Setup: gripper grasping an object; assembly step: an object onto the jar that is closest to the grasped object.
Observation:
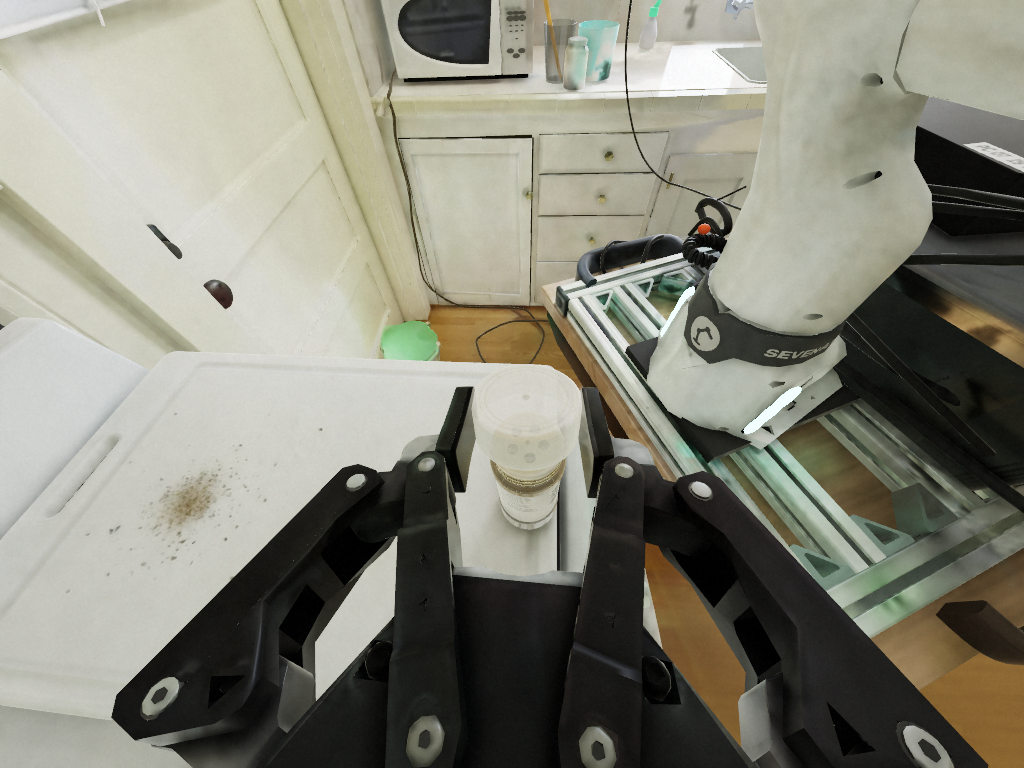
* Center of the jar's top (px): [527, 442]
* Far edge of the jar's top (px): [527, 410]
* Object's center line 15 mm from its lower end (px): [526, 401]
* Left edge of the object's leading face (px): [475, 428]
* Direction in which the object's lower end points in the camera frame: [0.04, 0.76, 0.64]
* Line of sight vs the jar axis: 26°
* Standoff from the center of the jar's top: 0.0383 m
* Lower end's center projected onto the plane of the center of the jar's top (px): [527, 463]
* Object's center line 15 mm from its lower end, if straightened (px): [526, 409]
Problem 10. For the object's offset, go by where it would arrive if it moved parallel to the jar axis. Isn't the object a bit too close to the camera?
Yes
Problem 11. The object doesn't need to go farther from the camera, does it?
Yes, it does.
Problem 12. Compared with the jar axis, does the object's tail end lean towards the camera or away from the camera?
Away
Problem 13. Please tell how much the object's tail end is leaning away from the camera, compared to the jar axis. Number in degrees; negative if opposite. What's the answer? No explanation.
14
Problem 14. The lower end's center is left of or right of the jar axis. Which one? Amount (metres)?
Left, 0.0004 m
